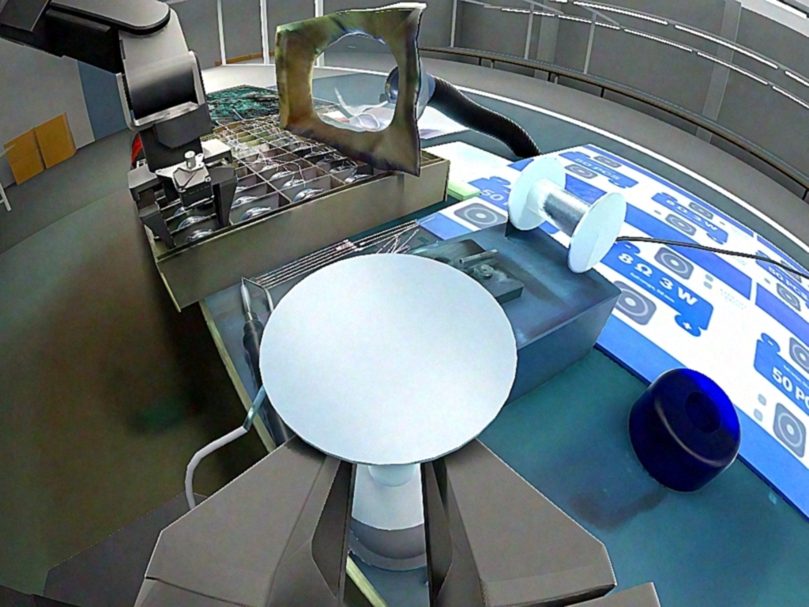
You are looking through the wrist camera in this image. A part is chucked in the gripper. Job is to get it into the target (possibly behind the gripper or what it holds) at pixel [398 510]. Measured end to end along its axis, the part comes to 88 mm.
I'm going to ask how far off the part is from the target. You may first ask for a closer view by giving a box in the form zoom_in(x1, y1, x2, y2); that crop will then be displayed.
zoom_in(160, 130, 590, 560)
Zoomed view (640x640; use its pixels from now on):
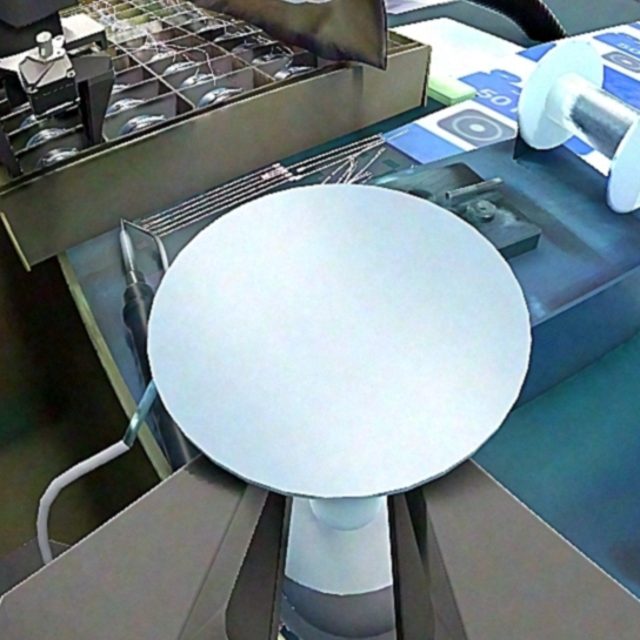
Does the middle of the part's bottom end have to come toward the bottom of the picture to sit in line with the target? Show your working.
Bottom at (345, 498), target at (355, 566)
Gap along the axis ≈ 82.5 mm
Pushed straight in, it lands at (345, 569)
Its miss has a component of 3.4 px toward the bottom of the picture
Scale that way ≈ 2.22 px/mm
Offset = 3.4 / 2.22 = 1.5 mm
=> No
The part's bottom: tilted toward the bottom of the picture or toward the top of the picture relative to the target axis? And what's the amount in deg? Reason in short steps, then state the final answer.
Bottom at (345, 498)
50 mm back along its center line: (344, 425)
If it were straight, that would be at (347, 408)
The difference has a component of 16.8 px toward the bottom of the picture
At about 4.2 px/mm, that's 16.8 / 4.2 = 4.0 mm
Its back end leans asin(4.0 / 50) = 5° that way, so its bottom points toward the top of the picture
=> Up, 5°
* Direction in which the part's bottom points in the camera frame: [-0.02, 0.68, 0.73]
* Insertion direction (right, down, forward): [-0.03, 0.74, 0.68]
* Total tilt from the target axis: 5°
